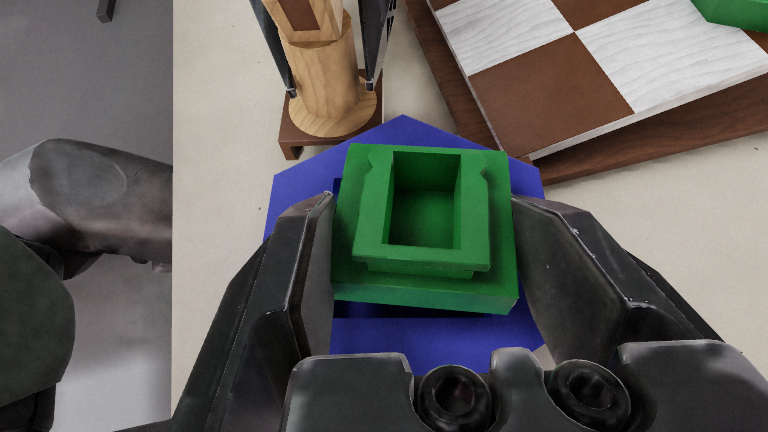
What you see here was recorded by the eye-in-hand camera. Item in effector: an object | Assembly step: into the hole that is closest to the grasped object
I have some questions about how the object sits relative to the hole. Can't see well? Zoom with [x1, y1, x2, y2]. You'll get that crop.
[300, 70, 660, 430]
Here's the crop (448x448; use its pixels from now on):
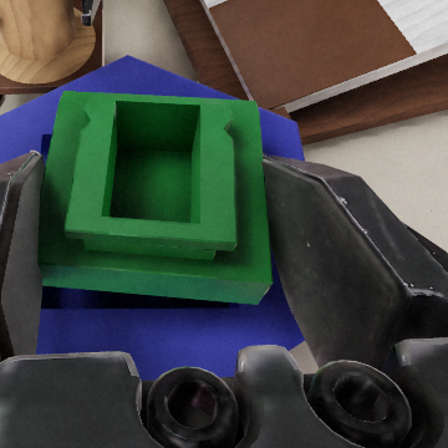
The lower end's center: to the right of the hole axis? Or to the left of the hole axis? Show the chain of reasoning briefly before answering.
Lower end at [150, 199], hole at [130, 212]
Gap along the axis ≈ 6.5 mm
Pushed straight in, it lands at [150, 211]
Its miss has a component of 19.7 px right
Scale that way ≈ 4.21 px/mm
Offset = 19.7 / 4.21 = 4.7 mm
=> right
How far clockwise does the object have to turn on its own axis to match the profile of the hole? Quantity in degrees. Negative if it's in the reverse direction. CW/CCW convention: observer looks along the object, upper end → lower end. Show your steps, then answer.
Across its lower end, its midline runs from [53, 192] to [252, 206]
Matched to the hole, that would run from [52, 200] to [251, 198]
So it's rolled about 5° clockwise
=> -5
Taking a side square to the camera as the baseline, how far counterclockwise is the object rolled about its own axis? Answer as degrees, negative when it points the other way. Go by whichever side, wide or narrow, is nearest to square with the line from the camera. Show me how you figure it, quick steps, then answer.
Across its lower end, its midline runs from [53, 192] to [252, 206]
Square to the camera, that would run from [53, 191] to [252, 207]
So it's rolled about 1° counterclockwise
=> 1
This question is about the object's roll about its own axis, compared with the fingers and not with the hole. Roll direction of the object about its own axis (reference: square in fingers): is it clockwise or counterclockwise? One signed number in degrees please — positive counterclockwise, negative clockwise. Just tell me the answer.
-8
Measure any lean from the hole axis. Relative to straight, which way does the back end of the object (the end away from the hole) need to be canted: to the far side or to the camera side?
Camera side
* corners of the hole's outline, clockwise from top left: [42, 134], [218, 129], [239, 307], [27, 309]
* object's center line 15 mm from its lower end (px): [153, 161]
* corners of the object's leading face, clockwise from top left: [67, 117], [247, 127], [258, 305], [35, 285]
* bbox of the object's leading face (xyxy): [35, 117, 258, 305]
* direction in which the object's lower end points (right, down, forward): [0.04, 0.54, 0.84]
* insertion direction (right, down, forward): [0.06, 0.47, 0.88]
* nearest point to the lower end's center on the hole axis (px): [130, 200]
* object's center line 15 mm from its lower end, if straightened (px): [152, 166]
